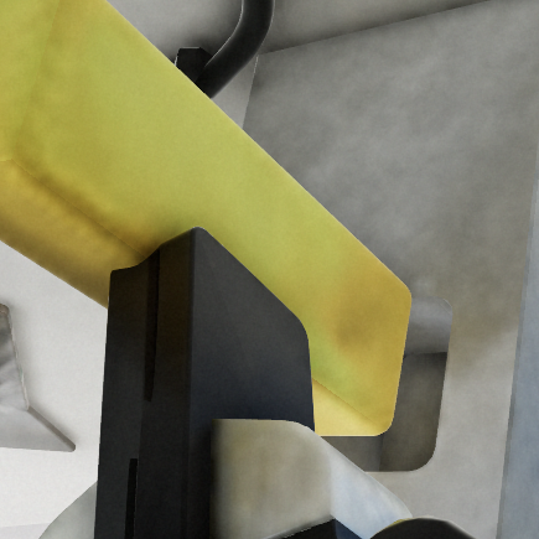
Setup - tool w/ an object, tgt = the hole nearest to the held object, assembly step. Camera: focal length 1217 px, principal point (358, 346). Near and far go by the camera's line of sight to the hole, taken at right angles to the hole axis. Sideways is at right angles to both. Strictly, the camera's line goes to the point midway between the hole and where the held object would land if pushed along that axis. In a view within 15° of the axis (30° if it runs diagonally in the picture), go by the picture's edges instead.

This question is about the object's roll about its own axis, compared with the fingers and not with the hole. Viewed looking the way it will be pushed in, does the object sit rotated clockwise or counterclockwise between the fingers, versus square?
clockwise
